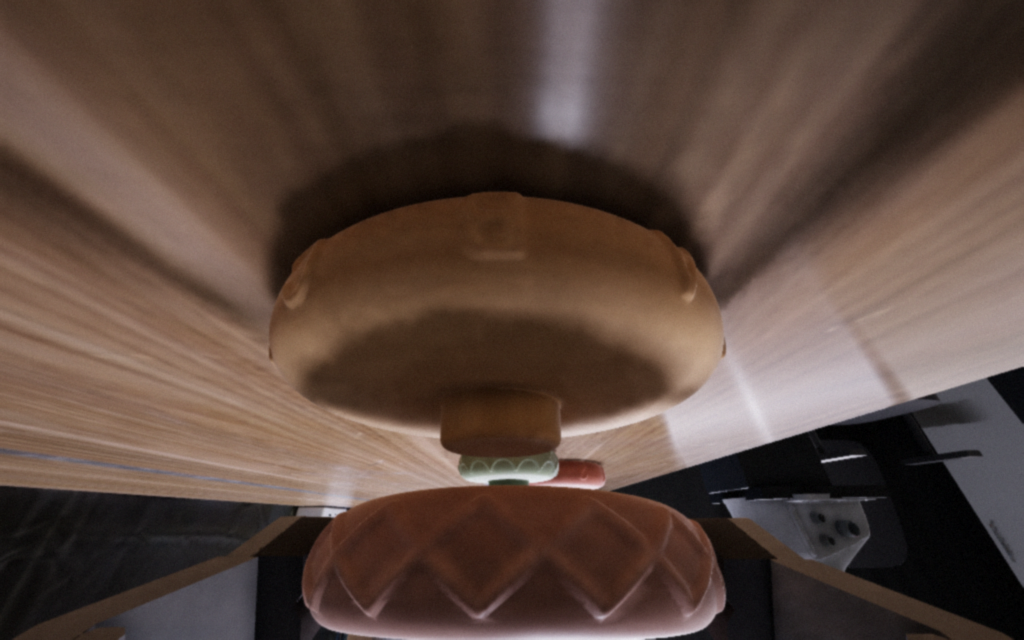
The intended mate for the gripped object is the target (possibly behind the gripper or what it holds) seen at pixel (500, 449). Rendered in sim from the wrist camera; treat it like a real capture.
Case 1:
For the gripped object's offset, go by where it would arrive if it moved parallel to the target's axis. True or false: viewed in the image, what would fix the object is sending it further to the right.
False

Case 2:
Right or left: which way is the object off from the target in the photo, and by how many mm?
Right, 3 mm

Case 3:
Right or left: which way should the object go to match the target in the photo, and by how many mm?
Left, 3 mm

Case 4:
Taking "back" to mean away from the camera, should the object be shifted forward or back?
forward

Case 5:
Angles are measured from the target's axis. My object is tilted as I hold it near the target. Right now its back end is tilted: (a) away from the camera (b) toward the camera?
b
